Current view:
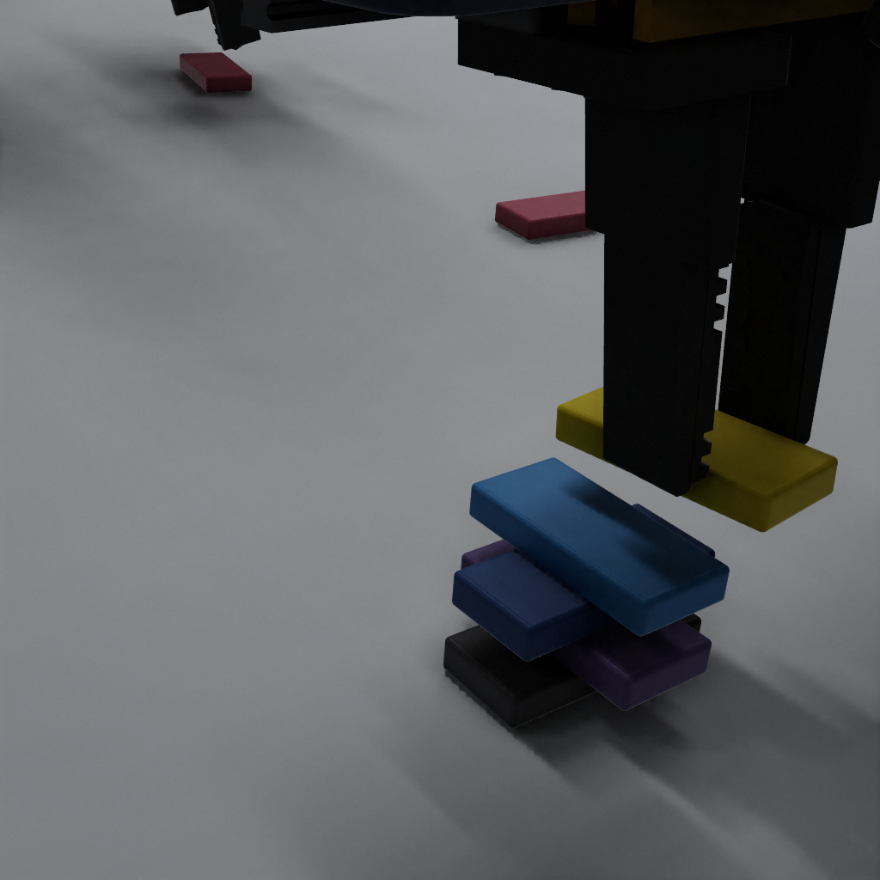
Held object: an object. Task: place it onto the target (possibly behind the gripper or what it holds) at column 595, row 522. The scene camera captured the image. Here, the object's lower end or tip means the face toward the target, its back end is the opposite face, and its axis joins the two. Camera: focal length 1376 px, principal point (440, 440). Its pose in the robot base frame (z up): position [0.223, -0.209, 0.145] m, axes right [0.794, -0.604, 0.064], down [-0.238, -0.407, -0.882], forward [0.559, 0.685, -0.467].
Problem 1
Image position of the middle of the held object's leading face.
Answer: (689, 466)

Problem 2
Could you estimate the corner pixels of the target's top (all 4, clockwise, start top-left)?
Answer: (467, 481), (554, 453), (734, 566), (645, 604)

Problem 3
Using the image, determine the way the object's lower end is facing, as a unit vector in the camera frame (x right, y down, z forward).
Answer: [-0.02, 0.89, 0.45]

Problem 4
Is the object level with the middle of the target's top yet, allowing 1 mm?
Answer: no

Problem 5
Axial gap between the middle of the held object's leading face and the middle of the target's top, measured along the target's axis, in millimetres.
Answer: 9.6 mm

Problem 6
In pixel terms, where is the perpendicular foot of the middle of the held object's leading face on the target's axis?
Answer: (602, 472)

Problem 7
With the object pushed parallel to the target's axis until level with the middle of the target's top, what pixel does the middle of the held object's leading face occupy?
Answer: (680, 516)

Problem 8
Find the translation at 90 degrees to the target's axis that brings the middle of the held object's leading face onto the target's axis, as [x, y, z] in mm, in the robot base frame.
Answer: [-13.9, 6.0, 0.0]

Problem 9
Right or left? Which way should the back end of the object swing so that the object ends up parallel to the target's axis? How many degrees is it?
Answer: 3 degrees right

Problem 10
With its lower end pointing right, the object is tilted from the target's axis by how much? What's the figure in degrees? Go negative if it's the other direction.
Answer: 3

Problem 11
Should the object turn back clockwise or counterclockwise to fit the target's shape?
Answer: clockwise

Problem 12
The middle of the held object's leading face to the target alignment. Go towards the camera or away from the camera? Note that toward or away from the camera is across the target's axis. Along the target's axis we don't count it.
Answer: towards

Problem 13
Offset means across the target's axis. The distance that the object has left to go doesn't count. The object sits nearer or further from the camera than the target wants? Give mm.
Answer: Further, 6.5 mm.

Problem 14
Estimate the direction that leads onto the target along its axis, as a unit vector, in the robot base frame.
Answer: [0.00, 0.00, -1.00]

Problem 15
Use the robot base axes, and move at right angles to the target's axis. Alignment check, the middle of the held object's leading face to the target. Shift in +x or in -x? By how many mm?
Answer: 13.9 mm -x

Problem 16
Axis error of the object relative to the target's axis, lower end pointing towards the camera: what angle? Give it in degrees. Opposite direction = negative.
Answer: 1
